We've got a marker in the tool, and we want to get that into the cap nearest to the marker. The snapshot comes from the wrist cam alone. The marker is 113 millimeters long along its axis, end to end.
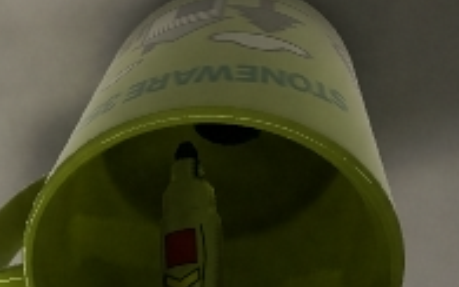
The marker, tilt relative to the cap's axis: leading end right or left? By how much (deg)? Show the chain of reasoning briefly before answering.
Leading end at (185, 142)
30 mm back along its center line: (190, 239)
If it were straight, that would be at (161, 237)
The difference has a component of 28.7 px right
At about 3.59 px/mm, that's 28.7 / 3.59 = 8.0 mm
Its tail end leans asin(8.0 / 30) = 15° that way, so its leading end points left
Answer: Left, 15 degrees
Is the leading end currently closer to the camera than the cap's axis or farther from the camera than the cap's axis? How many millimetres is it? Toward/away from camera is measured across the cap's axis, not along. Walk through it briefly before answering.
Leading end at (185, 142), cap at (224, 128)
Gap along the axis ≈ 4.9 mm
Pushed straight in, it lands at (189, 127)
Its miss has a component of 6.0 px farther from the camera
Scale that way ≈ 1.96 px/mm
Offset = 6.0 / 1.96 = 3.1 mm
Answer: Farther, 3.1 mm
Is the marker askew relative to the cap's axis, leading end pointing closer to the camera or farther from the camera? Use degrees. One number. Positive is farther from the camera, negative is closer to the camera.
2
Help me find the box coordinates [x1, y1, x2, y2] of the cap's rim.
[198, 112, 252, 143]
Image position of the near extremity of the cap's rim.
(229, 112)
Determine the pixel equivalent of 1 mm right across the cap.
3.6
